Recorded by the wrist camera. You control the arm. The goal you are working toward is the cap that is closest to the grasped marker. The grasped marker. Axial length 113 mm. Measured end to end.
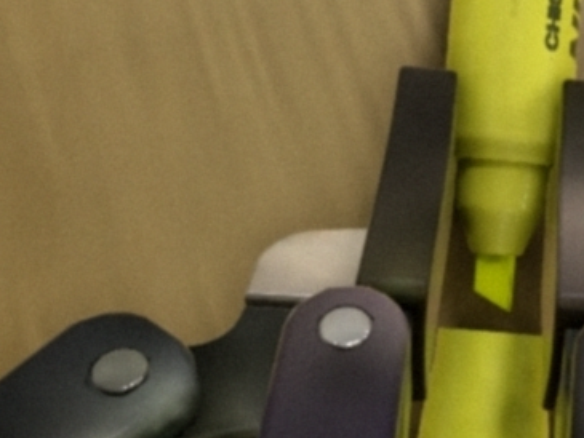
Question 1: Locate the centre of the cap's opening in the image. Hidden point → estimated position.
x=493, y=332
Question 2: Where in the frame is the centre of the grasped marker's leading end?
x=498, y=310
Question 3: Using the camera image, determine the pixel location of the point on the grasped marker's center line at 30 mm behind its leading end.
x=517, y=83
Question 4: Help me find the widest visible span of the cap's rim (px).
96 px
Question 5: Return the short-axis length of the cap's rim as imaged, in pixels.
1 px
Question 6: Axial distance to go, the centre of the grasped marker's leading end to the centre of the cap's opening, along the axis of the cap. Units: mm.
3.0 mm
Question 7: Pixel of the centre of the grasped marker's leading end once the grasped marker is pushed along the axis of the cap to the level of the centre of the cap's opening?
x=496, y=332
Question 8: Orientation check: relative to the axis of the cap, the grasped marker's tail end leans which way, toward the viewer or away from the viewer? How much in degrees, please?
toward, 8°
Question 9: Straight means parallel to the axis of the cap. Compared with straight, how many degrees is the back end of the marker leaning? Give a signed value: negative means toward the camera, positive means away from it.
-8°
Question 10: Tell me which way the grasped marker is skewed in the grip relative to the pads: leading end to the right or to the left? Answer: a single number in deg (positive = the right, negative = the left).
0
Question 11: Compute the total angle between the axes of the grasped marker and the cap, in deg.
8°
